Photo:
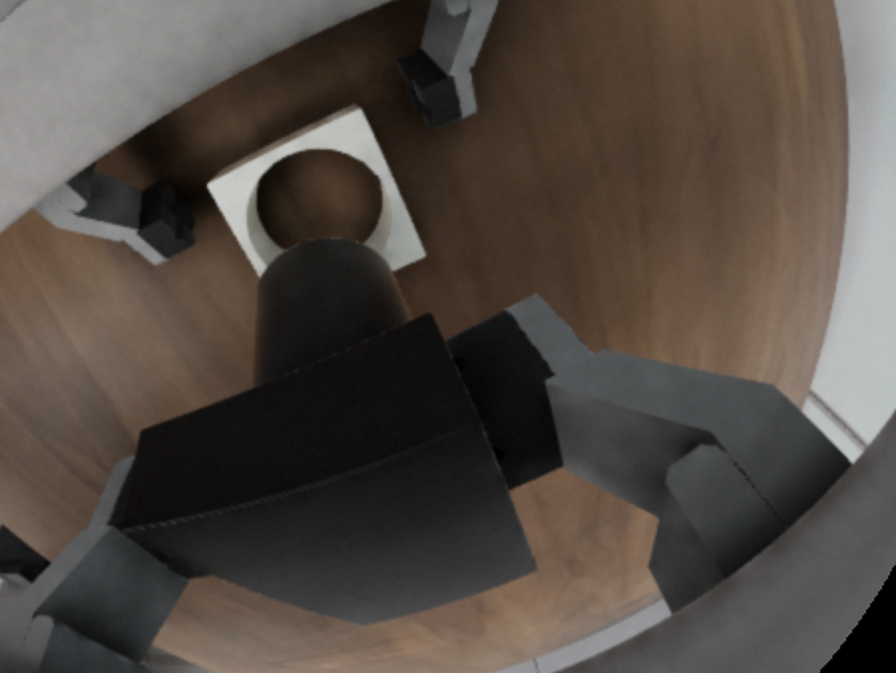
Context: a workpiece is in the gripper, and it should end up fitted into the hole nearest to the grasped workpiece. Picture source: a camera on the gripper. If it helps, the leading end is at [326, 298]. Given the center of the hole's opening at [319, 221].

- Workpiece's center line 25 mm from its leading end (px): [338, 369]
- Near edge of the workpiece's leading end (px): [326, 236]
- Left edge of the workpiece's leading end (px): [255, 303]
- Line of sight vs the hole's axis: 18°
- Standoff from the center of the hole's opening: 19 mm
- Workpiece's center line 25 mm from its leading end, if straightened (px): [329, 357]
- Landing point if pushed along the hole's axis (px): [325, 267]

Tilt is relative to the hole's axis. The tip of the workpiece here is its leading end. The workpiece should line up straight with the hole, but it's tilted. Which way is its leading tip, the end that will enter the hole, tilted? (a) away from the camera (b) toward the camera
b

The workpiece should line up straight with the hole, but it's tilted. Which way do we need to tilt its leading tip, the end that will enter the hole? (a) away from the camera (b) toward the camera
a

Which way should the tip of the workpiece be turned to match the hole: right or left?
Right

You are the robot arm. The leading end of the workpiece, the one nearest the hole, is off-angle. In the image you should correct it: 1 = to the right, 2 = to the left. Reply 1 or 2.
1

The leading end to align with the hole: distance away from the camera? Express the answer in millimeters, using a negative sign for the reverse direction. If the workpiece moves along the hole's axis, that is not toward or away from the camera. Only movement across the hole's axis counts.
-14
